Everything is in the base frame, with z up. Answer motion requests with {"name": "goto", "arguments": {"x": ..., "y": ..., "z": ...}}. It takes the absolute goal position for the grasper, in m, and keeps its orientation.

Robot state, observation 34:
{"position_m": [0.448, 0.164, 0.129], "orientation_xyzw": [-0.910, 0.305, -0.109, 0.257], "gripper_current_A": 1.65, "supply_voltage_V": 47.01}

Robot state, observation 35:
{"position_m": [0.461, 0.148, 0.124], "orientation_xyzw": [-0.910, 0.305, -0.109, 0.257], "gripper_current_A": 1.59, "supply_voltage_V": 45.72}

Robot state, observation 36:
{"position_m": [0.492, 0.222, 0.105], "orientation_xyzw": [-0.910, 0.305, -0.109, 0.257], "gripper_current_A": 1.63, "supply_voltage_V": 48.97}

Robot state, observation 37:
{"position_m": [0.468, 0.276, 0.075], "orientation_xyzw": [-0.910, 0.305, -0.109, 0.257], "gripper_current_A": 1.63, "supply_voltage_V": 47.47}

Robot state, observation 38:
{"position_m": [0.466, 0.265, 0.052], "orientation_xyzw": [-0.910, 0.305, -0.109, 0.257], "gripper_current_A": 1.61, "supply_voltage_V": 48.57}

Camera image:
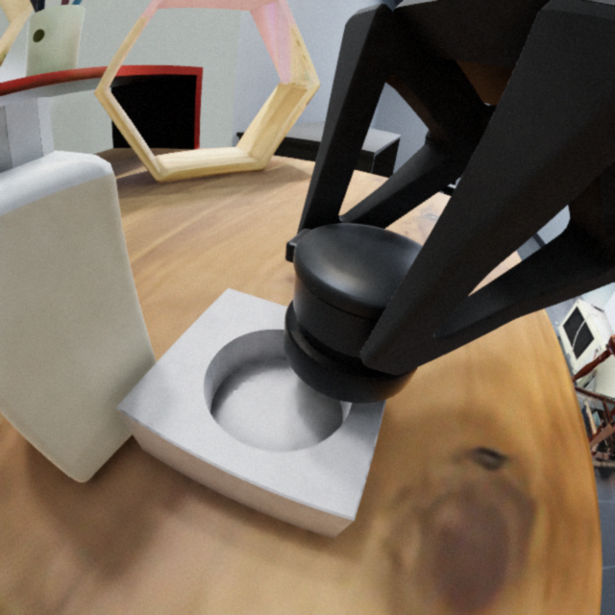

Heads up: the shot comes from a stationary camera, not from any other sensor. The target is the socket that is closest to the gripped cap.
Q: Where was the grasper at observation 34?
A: [0.448, 0.164, 0.129]
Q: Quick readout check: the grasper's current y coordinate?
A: 0.265
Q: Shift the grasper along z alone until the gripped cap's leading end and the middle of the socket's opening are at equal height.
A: {"name": "goto", "arguments": {"x": 0.466, "y": 0.265, "z": 0.048}}
